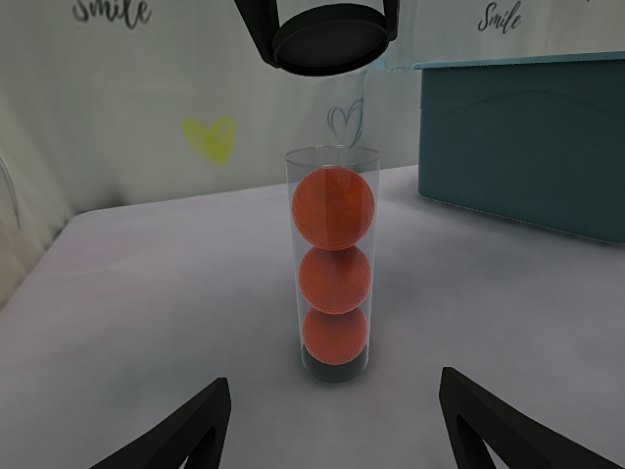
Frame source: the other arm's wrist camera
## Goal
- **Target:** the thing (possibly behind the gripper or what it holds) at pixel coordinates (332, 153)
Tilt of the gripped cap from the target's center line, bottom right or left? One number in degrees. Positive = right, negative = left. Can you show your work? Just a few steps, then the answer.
Bottom at (331, 53)
10 mm back along its center line: (328, 26)
If it were straight, that would be at (331, 22)
The difference has a component of 2.8 px left
At about 2.49 px/mm, that's 2.8 / 2.49 = 1.1 mm
Its top leans asin(1.1 / 10) = 6° that way, so its bottom points right
Answer: 6
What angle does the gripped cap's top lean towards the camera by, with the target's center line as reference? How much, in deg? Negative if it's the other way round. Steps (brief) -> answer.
If it were straight, the gripped cap would be seen about 94° from end-on
It's seen about 113° from end-on
Its top leans 113 - 94 = 19° away from the camera, so its bottom points towards the camera
Answer: -19
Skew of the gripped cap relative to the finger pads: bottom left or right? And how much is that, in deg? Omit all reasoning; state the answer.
1 degree left
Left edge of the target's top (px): (283, 154)
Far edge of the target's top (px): (332, 144)
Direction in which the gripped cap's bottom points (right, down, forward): [0.13, 0.98, 0.17]
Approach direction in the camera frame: [0.02, 0.87, 0.49]
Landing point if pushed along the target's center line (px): (332, 153)
